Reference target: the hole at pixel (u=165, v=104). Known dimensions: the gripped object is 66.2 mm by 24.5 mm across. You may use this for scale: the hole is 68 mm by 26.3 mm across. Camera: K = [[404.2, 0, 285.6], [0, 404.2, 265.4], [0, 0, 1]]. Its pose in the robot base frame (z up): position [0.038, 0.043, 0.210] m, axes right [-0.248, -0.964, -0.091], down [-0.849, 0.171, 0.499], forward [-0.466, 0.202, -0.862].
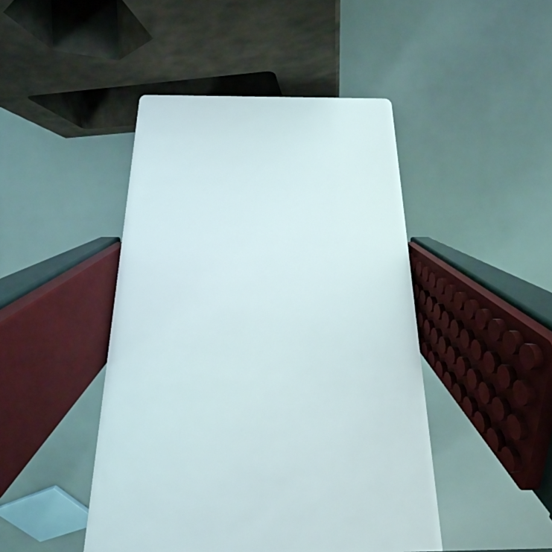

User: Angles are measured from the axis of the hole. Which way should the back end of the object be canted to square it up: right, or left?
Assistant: It should be canted right.
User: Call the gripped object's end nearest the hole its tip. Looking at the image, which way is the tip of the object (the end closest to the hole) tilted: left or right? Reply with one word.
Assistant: right
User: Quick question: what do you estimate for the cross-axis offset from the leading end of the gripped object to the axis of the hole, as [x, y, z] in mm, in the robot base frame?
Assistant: [6.1, 28.5, 3.0]
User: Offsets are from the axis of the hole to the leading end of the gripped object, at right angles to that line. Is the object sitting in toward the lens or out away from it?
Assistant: in
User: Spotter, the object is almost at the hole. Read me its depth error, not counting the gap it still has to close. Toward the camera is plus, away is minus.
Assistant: +4.9 mm
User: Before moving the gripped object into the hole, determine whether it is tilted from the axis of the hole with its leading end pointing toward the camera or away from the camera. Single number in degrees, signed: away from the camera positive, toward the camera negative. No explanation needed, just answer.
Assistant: 17
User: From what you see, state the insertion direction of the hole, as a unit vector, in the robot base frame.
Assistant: [0.85, -0.13, -0.50]
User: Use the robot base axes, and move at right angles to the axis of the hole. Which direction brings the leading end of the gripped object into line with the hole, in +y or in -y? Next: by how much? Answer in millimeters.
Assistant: +y, 28.5 mm
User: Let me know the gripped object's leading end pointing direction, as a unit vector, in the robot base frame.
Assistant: [0.66, -0.09, -0.74]
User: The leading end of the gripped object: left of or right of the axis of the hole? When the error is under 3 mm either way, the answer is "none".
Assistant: Right
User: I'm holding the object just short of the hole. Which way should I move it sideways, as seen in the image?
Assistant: Left.
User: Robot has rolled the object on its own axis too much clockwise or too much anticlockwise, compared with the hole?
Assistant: clockwise
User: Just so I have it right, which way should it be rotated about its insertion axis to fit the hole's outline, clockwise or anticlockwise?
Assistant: Anticlockwise
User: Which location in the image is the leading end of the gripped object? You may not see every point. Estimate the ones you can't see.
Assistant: (267, 123)
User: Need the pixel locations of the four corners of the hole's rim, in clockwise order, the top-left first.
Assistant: (23, 96), (274, 70), (287, 111), (84, 129)
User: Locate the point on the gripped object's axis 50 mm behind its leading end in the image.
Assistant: (266, 291)
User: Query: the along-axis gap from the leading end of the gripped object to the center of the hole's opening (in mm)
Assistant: 7.0 mm
